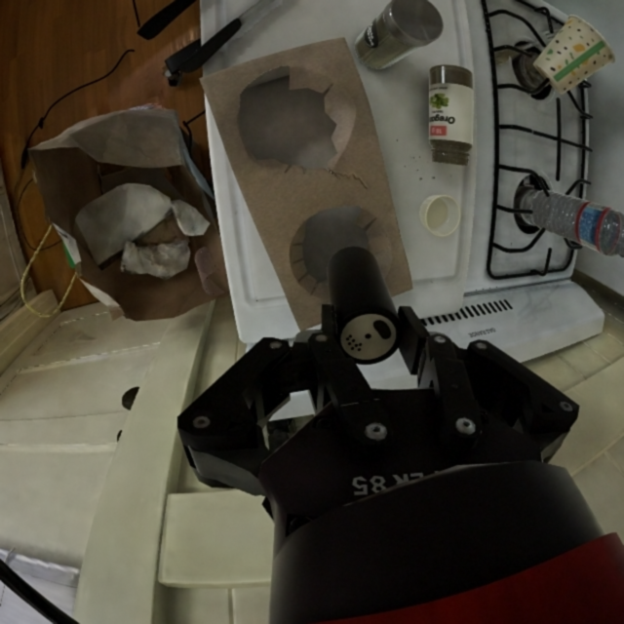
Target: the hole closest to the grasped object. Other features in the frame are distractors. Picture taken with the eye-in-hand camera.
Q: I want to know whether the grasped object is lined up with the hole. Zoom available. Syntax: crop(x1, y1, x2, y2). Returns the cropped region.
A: crop(240, 130, 470, 360)
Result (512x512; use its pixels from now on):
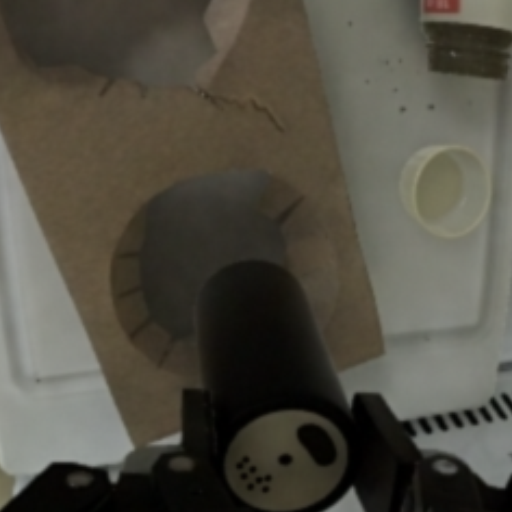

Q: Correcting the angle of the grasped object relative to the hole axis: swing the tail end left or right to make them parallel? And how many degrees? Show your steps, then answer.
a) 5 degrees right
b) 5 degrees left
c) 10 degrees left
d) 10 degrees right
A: Leading end at (251, 312)
50 mm back along its center line: (267, 380)
If it were straight, that would be at (299, 372)
The difference has a component of 29.9 px left
At about 3.28 px/mm, that's 29.9 / 3.28 = 9.1 mm
Its tail end leans asin(9.1 / 50) = 10° that way, so its leading end points right
Final answer: d

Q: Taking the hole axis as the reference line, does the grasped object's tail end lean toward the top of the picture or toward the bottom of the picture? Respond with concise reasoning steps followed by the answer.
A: Leading end at (251, 312)
50 mm back along its center line: (267, 380)
If it were straight, that would be at (299, 372)
The difference has a component of 7.7 px toward the bottom of the picture
At about 3.16 px/mm, that's 7.7 / 3.16 = 2.4 mm
Its tail end leans asin(2.4 / 50) = 3° that way, so its leading end points toward the top of the picture
Final answer: down

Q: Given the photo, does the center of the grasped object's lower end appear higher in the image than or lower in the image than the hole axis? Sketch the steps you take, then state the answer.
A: Leading end at (251, 312), hole at (229, 279)
Gap along the axis ≈ 5.9 mm
Pushed straight in, it lands at (246, 307)
Its miss has a component of 28.4 px toward the bottom of the picture
Scale that way ≈ 2.66 px/mm
Offset = 28.4 / 2.66 = 10.7 mm
Final answer: lower
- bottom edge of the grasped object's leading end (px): (247, 364)
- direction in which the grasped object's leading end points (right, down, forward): [0.02, -0.51, 0.86]
